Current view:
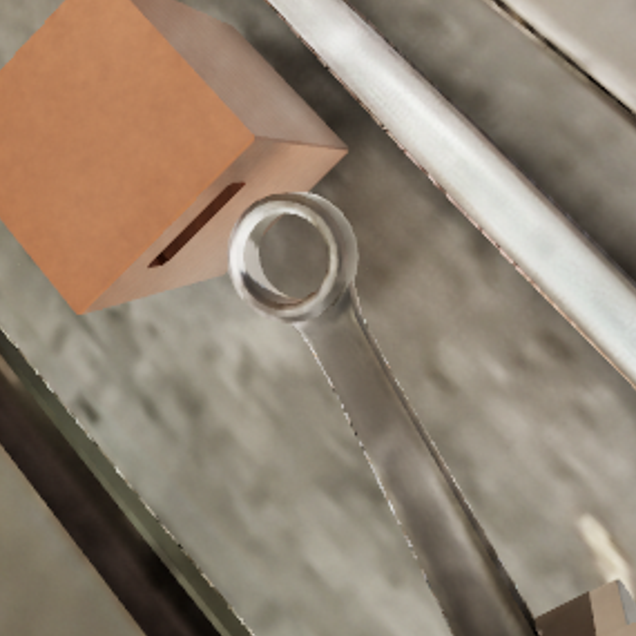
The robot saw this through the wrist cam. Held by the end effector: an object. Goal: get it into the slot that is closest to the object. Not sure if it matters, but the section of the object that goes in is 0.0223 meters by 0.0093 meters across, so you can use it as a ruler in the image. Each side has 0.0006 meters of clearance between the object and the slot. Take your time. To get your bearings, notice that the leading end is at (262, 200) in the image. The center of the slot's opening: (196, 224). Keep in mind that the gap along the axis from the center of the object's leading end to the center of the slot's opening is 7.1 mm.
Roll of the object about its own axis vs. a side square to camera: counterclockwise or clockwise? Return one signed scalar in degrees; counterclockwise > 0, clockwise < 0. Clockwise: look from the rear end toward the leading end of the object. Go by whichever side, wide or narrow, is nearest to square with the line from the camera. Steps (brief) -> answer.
Across its leading end, its midline runs from (237, 215) to (287, 184)
Square to the camera, that would run from (234, 215) to (289, 185)
So it's rolled about 20° counterclockwise
Answer: 20

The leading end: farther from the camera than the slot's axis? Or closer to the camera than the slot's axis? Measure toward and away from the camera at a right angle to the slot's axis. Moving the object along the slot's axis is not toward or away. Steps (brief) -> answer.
Leading end at (262, 200), slot at (196, 224)
Gap along the axis ≈ 7.1 mm
Pushed straight in, it lands at (236, 171)
Its miss has a component of 13.4 px closer to the camera
Scale that way ≈ 1.15 px/mm
Offset = 13.4 / 1.15 = 11.7 mm
Answer: Closer

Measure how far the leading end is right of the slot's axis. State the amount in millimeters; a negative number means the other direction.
12.0

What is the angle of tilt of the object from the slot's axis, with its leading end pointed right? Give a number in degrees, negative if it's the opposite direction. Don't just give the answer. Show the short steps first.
Leading end at (262, 200)
50 mm back along its center line: (403, 464)
If it were straight, that would be at (462, 422)
The difference has a component of 71.8 px left
At about 6.08 px/mm, that's 71.8 / 6.08 = 11.8 mm
Its rear end leans asin(11.8 / 50) = 14° that way, so its leading end points right
Answer: 14

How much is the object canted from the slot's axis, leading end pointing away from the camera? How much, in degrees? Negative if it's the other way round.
-2

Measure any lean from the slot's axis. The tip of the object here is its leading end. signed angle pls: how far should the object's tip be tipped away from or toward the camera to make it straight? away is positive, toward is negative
+2°
